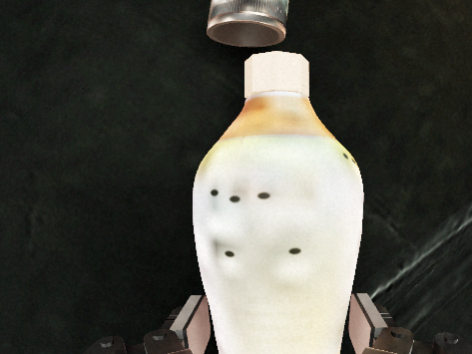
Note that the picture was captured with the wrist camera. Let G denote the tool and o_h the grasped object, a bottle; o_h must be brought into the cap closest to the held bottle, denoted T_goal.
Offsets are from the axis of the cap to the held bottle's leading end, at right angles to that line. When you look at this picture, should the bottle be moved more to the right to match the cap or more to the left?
left
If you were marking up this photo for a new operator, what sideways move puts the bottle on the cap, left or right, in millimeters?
Left, 13 mm
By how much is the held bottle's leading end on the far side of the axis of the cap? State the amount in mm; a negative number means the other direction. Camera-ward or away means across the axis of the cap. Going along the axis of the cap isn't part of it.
1
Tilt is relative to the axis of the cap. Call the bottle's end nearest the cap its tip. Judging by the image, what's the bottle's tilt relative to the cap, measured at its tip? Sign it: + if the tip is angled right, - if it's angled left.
-5°
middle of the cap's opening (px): (245, 34)
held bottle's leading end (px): (276, 60)
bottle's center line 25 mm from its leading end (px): (276, 119)
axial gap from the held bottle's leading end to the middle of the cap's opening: 10 mm
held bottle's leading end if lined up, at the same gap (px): (243, 57)
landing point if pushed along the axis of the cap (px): (278, 38)
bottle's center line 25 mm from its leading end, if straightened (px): (271, 119)
